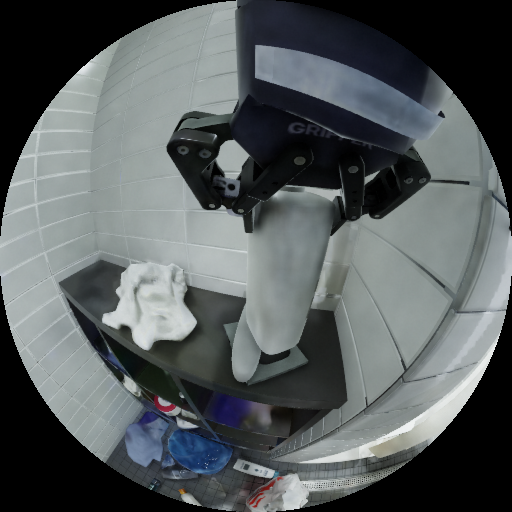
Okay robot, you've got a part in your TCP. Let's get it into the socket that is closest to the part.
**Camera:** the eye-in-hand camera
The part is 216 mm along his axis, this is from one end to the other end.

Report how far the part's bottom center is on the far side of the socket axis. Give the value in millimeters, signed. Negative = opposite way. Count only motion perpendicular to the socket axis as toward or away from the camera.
-8.3
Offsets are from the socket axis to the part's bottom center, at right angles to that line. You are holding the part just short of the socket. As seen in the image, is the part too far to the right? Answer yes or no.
Yes
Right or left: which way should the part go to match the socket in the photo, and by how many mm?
Left, 6.5 mm
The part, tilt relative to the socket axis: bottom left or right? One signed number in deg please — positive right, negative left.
0
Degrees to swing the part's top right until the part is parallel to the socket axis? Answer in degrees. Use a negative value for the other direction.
0
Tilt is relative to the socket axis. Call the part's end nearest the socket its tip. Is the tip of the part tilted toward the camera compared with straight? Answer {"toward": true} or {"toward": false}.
{"toward": false}
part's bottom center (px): [271, 330]
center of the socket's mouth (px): [265, 342]
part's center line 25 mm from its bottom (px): [273, 319]
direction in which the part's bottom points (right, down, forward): [-0.04, 0.88, 0.47]
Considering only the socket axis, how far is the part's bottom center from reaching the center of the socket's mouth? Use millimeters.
Unclear from this far: about 27 to 57 mm. A closer look would settle it.
